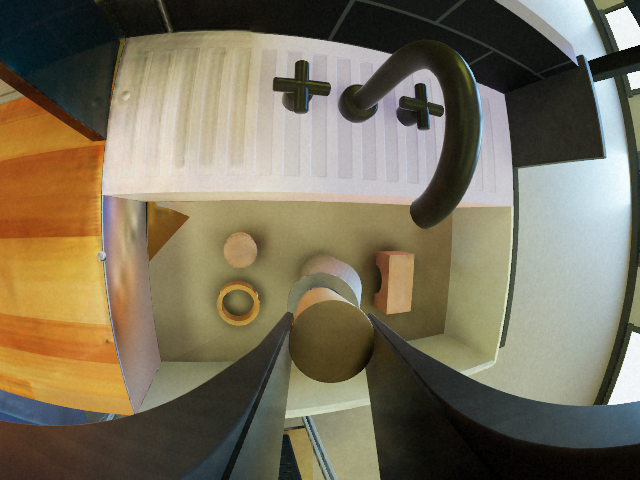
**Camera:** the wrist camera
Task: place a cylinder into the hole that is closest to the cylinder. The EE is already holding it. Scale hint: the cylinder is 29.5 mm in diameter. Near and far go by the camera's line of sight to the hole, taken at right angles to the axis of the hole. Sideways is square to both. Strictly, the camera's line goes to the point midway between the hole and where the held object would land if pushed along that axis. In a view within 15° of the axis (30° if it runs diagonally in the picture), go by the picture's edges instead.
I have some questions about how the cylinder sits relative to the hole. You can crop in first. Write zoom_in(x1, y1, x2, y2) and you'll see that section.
zoom_in(170, 240, 370, 440)
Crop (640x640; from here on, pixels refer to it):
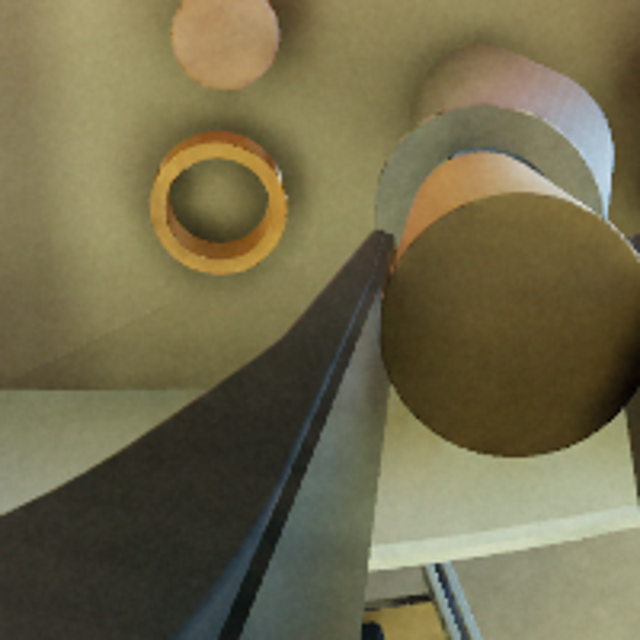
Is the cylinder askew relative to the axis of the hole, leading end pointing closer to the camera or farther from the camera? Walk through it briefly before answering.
Leading end at (482, 224)
50 mm back along its center line: (497, 266)
If it were straight, that would be at (429, 324)
The difference has a component of 77.4 px closer to the camera
At about 6.02 px/mm, that's 77.4 / 6.02 = 12.9 mm
Its rear end leans asin(12.9 / 50) = 15° that way, so its leading end points farther from the camera
Answer: farther
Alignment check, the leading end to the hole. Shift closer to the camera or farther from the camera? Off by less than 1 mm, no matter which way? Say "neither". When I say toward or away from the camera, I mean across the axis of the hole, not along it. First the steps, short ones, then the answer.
Leading end at (482, 224), hole at (487, 219)
Gap along the axis ≈ 4.2 mm
Pushed straight in, it lands at (486, 218)
Its miss has a component of 0.1 px closer to the camera
Scale that way ≈ 4.55 px/mm
Offset = 0.1 / 4.55 = 0.0 mm
Answer: neither
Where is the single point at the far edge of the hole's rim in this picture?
(455, 278)
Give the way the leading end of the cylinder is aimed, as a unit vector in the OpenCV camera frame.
[-0.04, 0.12, 0.99]
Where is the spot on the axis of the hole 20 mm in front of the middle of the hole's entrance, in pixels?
(470, 251)
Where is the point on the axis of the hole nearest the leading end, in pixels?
(484, 225)
